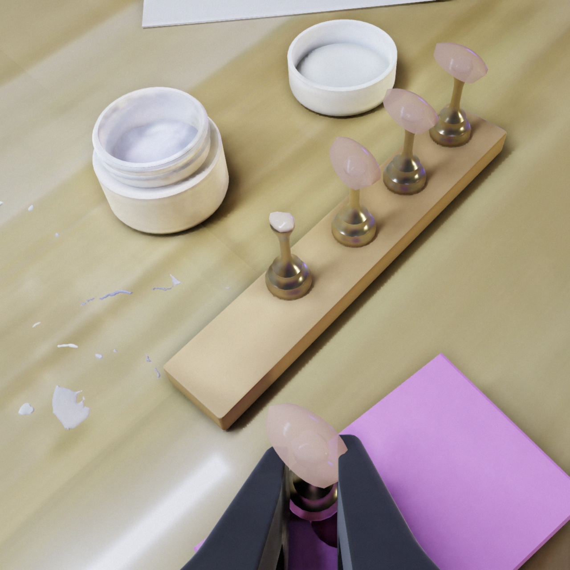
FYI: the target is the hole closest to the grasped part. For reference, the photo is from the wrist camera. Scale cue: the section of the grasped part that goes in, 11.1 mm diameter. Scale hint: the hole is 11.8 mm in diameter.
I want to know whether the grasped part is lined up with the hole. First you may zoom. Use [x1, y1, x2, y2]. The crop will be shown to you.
[240, 370, 440, 570]
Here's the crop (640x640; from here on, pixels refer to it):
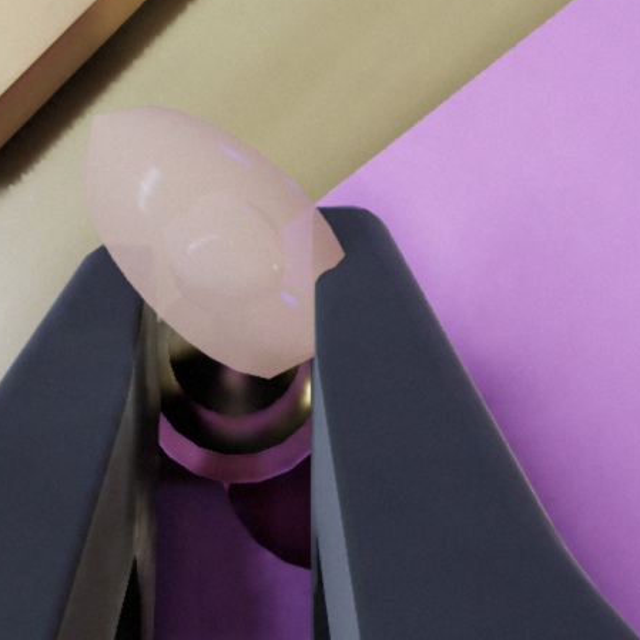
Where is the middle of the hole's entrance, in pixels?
(329, 457)
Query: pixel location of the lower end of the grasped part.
(238, 379)
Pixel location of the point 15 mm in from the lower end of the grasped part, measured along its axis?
(230, 300)
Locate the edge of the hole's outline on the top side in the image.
(324, 347)
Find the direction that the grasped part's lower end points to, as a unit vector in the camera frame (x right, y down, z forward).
[0.06, 0.52, 0.85]
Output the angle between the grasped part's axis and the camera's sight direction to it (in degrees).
14.5
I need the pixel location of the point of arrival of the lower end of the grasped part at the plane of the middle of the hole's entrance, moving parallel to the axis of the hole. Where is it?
(238, 381)
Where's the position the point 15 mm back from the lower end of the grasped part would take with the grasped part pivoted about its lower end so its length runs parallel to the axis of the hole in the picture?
(229, 294)
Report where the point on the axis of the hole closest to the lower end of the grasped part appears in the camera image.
(329, 456)
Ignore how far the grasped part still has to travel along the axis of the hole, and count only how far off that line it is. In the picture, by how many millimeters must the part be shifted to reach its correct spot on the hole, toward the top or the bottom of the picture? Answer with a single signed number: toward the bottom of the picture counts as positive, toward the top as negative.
+4.2 mm
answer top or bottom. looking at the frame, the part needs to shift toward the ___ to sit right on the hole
bottom
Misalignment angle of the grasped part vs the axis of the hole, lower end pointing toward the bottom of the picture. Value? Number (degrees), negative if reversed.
-1.1
